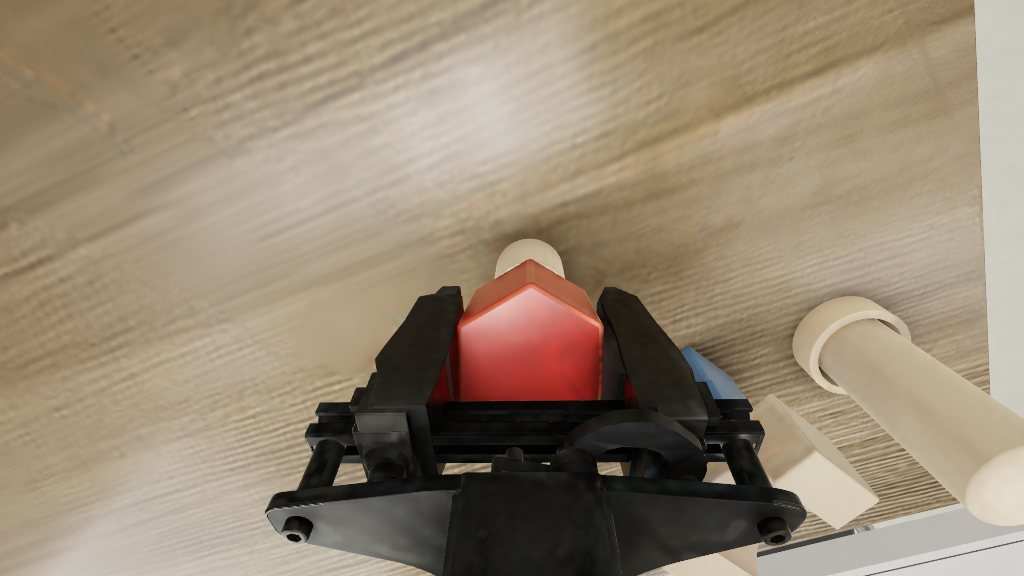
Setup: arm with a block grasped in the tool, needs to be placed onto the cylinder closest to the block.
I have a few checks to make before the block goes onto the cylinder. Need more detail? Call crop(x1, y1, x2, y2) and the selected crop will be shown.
crop(440, 250, 670, 480)
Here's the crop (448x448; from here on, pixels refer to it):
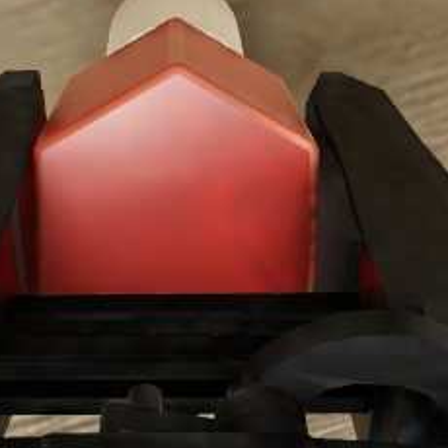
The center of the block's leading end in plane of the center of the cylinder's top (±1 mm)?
no
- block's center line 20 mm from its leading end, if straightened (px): (176, 198)
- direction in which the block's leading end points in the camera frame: [0.03, -0.22, 0.98]
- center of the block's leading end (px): (175, 140)
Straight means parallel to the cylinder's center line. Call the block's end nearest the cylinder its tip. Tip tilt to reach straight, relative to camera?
10° toward the camera.
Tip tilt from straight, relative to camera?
10° away from the camera.
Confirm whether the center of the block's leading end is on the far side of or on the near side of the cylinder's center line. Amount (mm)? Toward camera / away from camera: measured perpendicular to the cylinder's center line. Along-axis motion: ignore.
1.5 mm to the far side
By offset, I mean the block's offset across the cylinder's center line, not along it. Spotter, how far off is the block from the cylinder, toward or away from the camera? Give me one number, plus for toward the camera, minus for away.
-1.5 mm
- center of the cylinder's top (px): (175, 94)
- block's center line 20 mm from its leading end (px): (175, 177)
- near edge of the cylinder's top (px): (173, 23)
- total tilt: 10 degrees
